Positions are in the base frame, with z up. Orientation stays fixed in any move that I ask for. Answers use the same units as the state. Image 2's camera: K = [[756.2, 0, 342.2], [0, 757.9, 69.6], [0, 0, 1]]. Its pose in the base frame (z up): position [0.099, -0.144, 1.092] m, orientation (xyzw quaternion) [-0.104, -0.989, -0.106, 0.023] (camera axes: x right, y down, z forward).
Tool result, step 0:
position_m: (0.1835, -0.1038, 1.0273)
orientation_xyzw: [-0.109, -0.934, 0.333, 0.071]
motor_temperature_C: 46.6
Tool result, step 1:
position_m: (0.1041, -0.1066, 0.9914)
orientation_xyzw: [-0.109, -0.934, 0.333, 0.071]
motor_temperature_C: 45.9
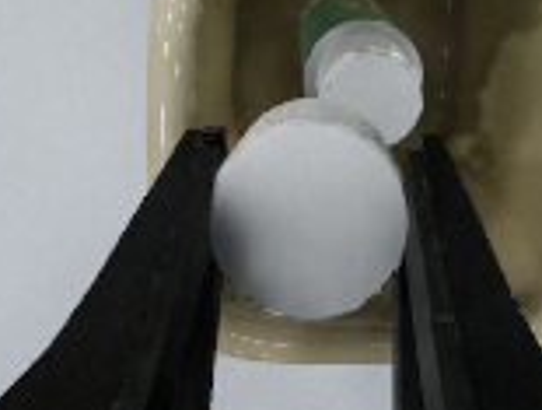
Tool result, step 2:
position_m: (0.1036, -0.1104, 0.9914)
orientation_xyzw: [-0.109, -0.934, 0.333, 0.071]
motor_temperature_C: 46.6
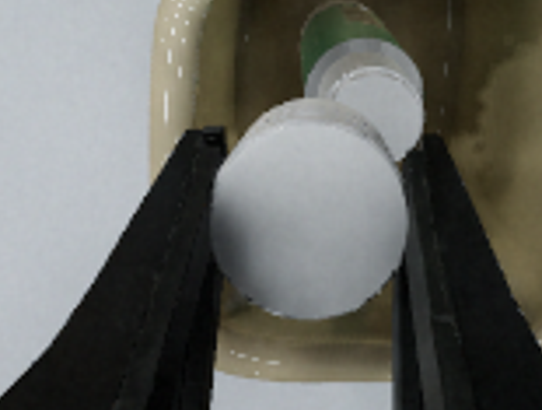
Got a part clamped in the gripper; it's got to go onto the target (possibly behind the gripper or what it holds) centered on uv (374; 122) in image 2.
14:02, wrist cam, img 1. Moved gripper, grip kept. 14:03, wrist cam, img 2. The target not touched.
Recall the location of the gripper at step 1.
(0.1041, -0.1066, 0.9914)
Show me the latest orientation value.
[-0.109, -0.934, 0.333, 0.071]
